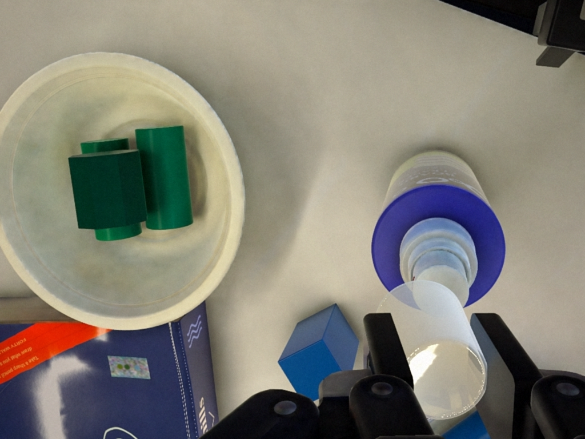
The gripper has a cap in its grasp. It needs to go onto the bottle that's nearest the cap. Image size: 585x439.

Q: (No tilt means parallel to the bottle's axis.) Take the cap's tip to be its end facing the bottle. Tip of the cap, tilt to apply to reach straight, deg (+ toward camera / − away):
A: -5°
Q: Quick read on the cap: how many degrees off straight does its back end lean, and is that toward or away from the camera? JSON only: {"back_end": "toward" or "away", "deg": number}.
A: {"back_end": "away", "deg": 5}
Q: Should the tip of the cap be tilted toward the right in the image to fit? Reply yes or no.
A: yes
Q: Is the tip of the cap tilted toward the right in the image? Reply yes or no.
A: no
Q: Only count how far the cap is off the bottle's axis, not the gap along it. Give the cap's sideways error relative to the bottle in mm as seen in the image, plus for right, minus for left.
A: -6.2 mm
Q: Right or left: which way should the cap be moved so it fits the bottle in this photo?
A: right
